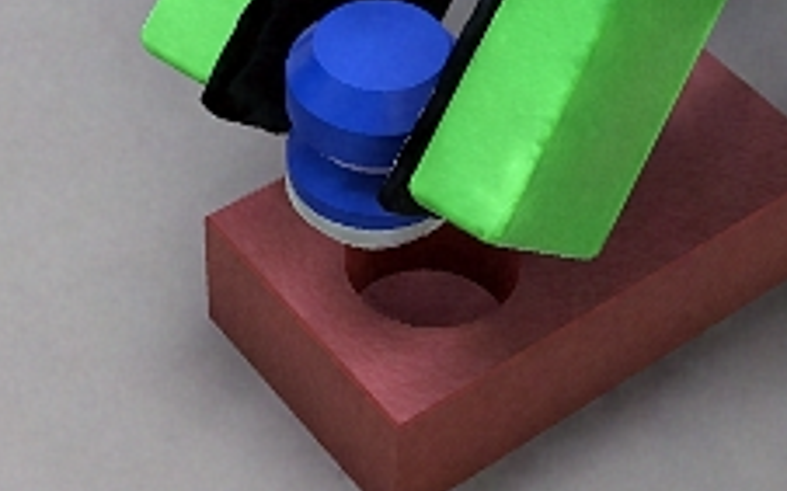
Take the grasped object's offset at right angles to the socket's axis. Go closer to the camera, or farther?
Farther.
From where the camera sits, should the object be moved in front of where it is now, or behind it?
behind
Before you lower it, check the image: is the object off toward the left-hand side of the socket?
Yes
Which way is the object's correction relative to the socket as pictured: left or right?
Right
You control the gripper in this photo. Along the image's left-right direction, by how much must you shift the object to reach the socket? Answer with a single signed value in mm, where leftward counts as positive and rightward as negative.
-4.8 mm
